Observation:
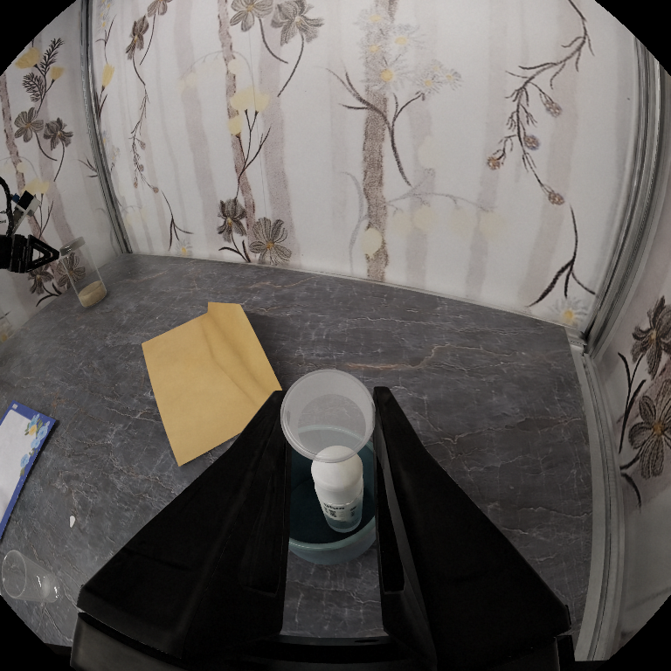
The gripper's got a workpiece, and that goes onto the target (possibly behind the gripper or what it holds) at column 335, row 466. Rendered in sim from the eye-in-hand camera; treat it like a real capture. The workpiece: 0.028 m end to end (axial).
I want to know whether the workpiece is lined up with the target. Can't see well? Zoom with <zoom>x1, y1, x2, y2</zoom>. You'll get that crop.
<zoom>270, 310, 450, 490</zoom>
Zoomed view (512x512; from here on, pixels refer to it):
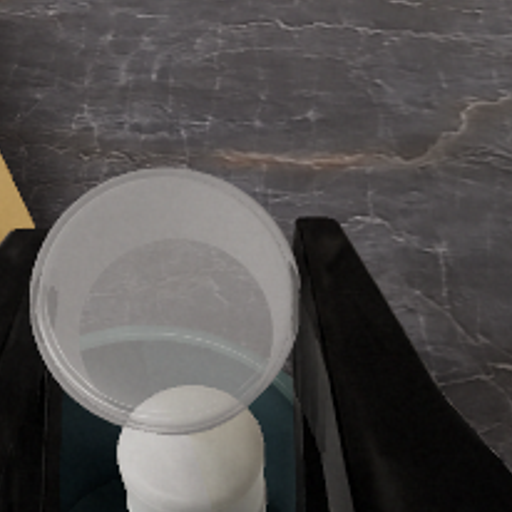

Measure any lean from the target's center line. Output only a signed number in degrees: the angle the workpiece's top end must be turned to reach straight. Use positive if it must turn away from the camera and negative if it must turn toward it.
25.6
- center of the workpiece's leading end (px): (175, 332)
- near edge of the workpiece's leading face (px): (189, 434)
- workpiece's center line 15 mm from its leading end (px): (169, 314)
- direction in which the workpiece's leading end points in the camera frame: [0.03, 0.43, 0.90]
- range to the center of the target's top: 13.1 cm
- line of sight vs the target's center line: 25.4°
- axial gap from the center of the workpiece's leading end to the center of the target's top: 31.9 mm
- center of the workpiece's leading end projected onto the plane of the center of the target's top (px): (189, 442)
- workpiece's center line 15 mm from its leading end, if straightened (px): (166, 258)
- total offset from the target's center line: 0.5 mm
